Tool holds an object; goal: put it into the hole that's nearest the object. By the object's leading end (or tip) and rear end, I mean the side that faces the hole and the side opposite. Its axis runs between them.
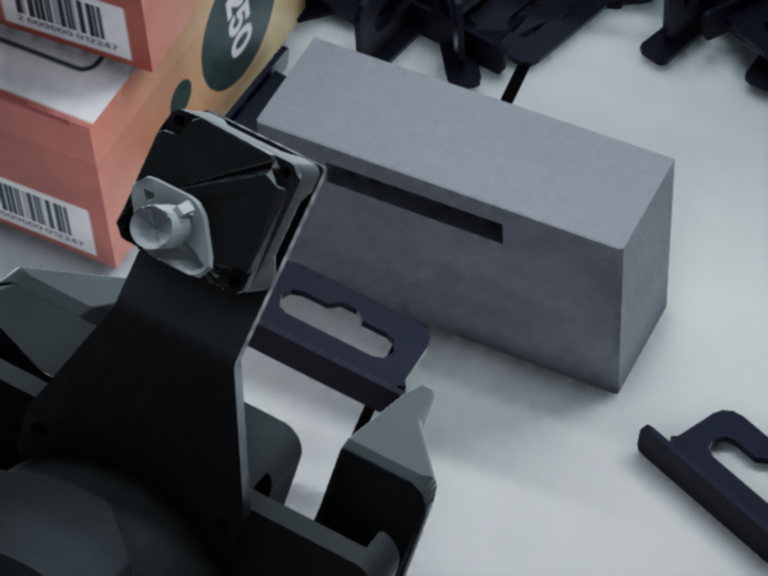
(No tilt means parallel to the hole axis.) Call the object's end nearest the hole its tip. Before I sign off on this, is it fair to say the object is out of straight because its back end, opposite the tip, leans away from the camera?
No
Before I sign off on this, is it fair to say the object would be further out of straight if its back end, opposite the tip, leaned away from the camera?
No
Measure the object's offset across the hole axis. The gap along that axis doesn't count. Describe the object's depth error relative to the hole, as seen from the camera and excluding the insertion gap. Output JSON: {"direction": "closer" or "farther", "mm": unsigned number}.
{"direction": "farther", "mm": 3.0}
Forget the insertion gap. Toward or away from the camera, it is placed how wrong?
Too far away from the camera
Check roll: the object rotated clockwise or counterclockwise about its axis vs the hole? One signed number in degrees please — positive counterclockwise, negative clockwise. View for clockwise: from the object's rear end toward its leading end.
-10
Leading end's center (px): [358, 295]
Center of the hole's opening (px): [413, 202]
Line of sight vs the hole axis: 55 degrees
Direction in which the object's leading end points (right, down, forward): [0.45, -0.63, 0.63]
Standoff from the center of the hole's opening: 28.1 mm
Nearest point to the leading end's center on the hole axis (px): [359, 287]
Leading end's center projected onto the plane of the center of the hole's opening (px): [412, 210]
